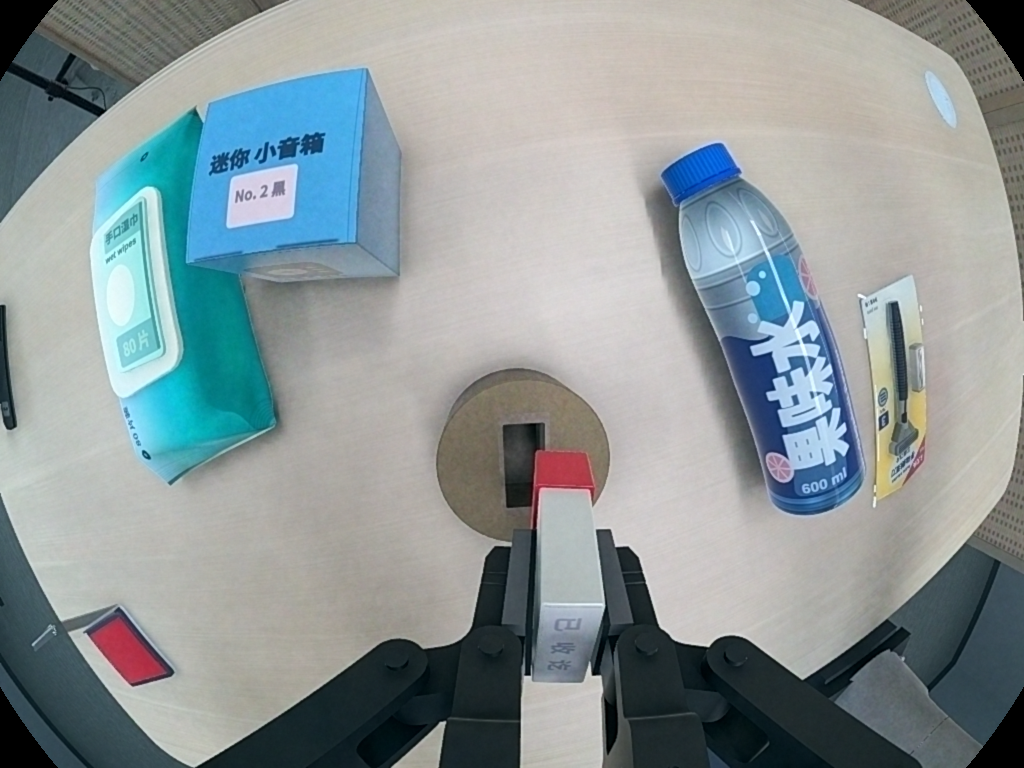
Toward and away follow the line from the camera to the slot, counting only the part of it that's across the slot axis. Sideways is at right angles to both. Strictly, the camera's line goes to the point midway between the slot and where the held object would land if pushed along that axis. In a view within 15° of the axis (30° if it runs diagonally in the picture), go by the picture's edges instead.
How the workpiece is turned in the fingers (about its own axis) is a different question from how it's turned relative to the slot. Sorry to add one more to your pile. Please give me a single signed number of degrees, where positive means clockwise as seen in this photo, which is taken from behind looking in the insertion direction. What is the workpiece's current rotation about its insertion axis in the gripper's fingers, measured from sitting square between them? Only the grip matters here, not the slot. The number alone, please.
2

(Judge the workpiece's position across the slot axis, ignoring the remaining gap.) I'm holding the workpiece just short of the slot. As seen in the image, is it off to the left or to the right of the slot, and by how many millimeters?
To the right, 7.4 mm

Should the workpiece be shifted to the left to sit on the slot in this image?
Yes

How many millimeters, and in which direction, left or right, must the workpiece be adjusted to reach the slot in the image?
7.4 mm, left

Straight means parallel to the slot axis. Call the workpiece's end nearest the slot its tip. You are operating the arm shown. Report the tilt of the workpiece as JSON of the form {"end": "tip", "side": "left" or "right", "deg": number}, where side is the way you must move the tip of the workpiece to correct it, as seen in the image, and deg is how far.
{"end": "tip", "side": "left", "deg": 11}

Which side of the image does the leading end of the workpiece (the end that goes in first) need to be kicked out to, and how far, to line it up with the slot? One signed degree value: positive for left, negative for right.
11°

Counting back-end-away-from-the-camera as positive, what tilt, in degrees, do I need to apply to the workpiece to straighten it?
-6 degrees

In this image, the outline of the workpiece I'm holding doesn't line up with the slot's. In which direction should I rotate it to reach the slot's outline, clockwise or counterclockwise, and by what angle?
Counterclockwise, 4°.
